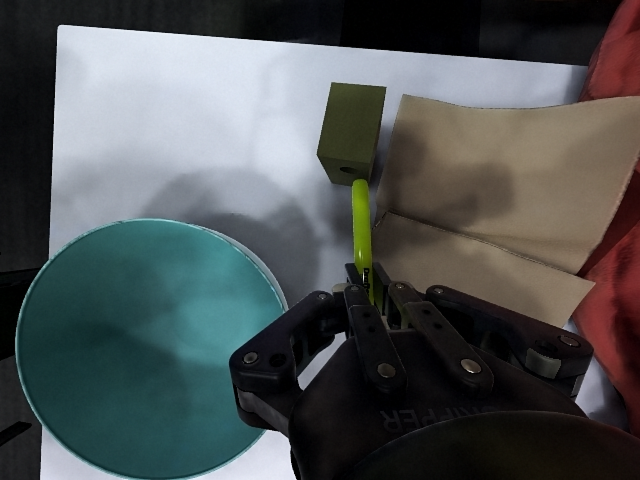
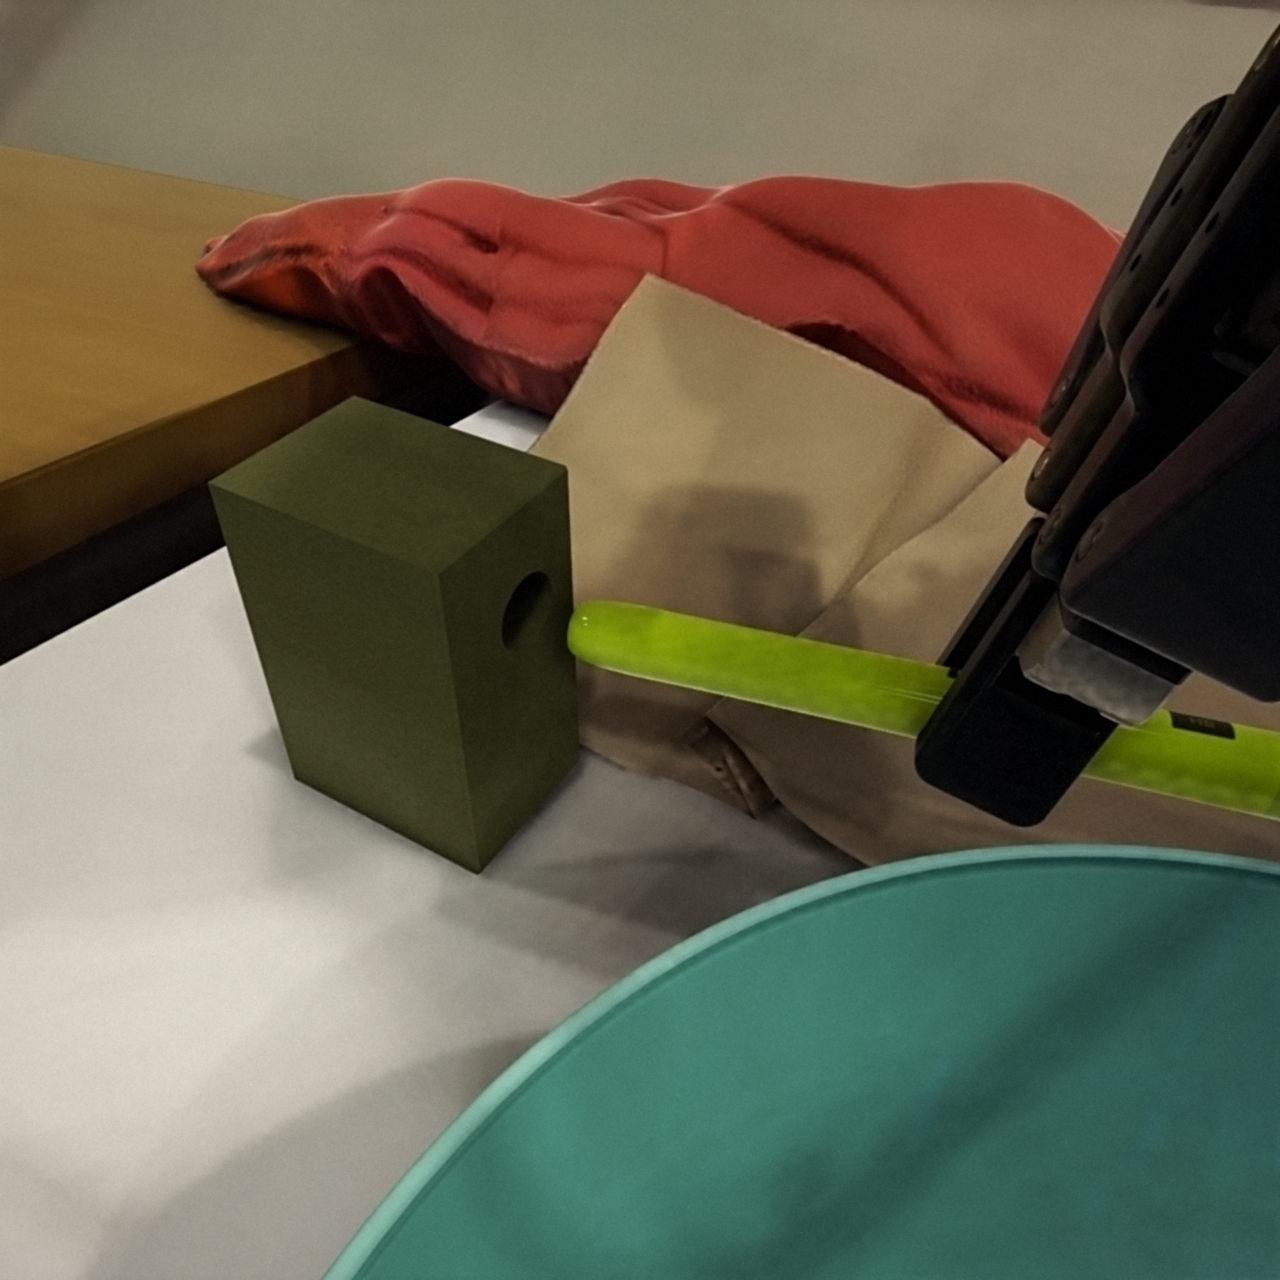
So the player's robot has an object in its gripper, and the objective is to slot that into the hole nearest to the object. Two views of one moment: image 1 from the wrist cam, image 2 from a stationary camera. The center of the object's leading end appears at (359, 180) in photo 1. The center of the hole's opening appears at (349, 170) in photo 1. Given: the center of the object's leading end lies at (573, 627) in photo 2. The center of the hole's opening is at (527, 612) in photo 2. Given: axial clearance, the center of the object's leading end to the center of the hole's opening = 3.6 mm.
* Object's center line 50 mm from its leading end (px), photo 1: (362, 250)
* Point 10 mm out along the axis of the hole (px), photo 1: (346, 185)
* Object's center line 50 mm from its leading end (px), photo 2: (868, 688)
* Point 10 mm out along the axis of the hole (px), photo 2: (579, 632)
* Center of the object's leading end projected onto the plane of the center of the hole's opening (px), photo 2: (555, 620)
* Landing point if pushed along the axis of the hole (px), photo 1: (360, 175)

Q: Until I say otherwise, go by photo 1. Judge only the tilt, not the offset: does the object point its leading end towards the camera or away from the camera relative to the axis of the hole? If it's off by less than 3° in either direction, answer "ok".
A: ok

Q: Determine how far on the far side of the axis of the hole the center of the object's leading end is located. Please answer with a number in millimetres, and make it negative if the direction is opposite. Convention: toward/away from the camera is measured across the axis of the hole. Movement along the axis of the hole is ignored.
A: 6.2

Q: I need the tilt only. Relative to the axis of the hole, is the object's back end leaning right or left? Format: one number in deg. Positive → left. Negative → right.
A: -15

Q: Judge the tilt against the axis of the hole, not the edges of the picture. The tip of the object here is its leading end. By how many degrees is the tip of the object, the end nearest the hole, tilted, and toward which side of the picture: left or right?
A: 15° to the left
